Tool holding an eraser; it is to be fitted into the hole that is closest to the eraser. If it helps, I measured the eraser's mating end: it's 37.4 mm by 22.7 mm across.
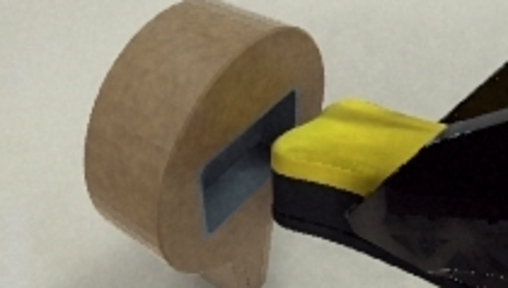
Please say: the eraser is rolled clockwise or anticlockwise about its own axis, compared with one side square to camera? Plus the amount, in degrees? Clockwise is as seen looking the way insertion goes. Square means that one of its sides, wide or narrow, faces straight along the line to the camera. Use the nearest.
34° anticlockwise
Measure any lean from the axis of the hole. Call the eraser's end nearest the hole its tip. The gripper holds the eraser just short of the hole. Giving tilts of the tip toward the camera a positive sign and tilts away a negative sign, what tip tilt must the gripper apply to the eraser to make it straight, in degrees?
+9°
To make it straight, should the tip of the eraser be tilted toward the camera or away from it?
The tip should be tilted 9° toward the camera.
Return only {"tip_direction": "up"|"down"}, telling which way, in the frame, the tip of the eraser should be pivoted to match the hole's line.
{"tip_direction": "up"}
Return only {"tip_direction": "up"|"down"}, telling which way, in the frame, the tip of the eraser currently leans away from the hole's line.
{"tip_direction": "down"}
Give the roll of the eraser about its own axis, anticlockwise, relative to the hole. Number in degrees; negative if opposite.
-11
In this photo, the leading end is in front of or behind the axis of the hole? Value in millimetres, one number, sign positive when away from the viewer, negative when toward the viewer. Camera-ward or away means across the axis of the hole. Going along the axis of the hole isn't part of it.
10.9
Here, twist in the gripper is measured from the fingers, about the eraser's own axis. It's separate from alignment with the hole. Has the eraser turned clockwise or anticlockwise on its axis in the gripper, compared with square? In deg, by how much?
3° clockwise
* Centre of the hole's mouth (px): (252, 161)
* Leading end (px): (302, 155)
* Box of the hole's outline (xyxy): [198, 86, 297, 236]
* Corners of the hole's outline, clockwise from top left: (198, 171), (297, 86), (293, 153), (207, 236)
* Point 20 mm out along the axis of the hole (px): (317, 195)
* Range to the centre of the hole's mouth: 13.6 cm
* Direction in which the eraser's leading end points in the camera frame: [-0.72, -0.33, 0.61]
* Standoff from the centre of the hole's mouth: 7.2 mm
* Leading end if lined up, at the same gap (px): (274, 173)
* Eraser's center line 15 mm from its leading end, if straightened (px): (351, 179)
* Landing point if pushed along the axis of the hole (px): (280, 144)
